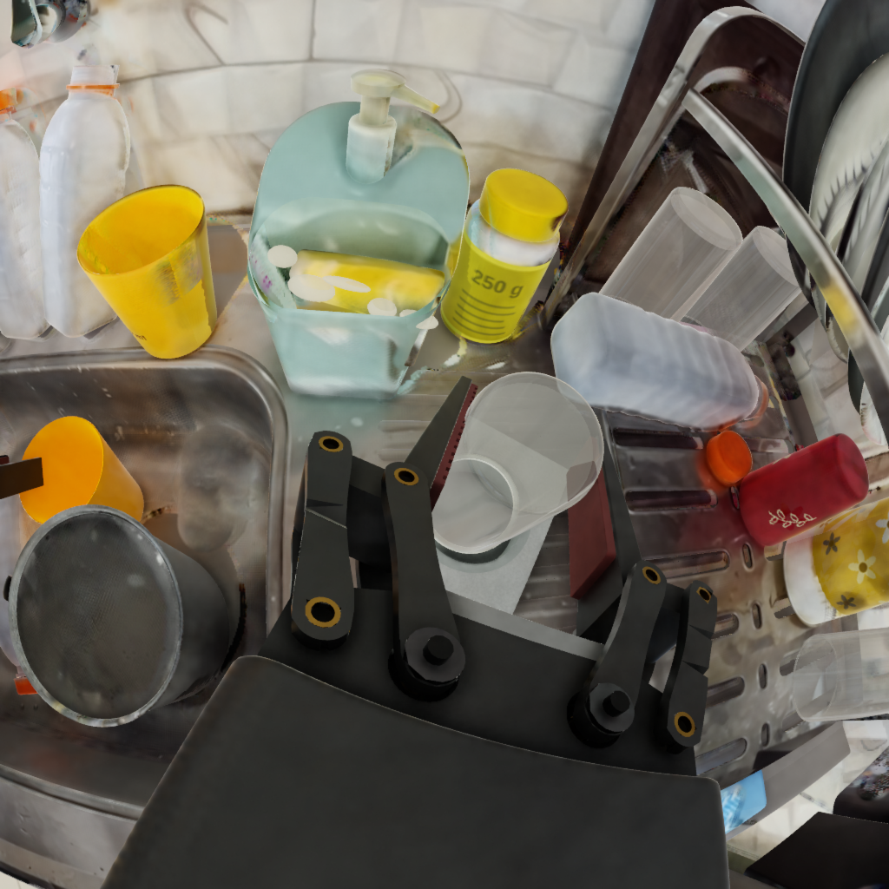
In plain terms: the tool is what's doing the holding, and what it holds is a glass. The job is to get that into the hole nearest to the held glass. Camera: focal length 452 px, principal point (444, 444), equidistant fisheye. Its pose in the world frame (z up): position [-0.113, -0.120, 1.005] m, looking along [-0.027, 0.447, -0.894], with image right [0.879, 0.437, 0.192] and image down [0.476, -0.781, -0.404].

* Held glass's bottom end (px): (469, 503)
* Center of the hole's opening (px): (473, 510)
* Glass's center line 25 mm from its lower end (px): (477, 495)
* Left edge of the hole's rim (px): (419, 507)
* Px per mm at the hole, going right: 1.6
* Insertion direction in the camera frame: [-0.19, 0.40, 0.89]
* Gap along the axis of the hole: 4.9 mm
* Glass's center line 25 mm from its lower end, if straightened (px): (480, 490)
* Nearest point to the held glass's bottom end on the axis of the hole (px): (475, 508)
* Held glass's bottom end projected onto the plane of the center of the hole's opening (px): (467, 505)

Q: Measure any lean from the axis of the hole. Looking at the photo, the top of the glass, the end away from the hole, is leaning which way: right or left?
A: left

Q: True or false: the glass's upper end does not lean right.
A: true

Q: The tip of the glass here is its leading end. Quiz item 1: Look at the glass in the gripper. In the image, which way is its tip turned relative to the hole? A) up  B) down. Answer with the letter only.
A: A

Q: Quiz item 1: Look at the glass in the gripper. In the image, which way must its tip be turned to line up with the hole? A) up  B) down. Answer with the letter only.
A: B

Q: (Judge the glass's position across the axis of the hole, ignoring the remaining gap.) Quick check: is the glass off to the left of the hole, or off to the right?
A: It's off to the left.

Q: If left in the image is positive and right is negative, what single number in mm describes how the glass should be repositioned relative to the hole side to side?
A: -3.5 mm

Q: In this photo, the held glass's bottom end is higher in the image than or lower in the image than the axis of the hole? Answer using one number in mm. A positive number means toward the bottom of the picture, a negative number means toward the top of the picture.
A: -3.0

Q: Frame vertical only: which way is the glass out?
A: Toward the top

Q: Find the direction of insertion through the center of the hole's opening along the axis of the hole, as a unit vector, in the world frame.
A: [0.00, 0.00, -1.00]

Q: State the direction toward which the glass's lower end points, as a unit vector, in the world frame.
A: [0.00, 0.14, -0.99]

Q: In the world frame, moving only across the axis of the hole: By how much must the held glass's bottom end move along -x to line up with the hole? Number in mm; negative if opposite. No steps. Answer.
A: -4.5

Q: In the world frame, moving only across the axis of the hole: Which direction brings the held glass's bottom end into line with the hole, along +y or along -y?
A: -y
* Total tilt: 8 degrees
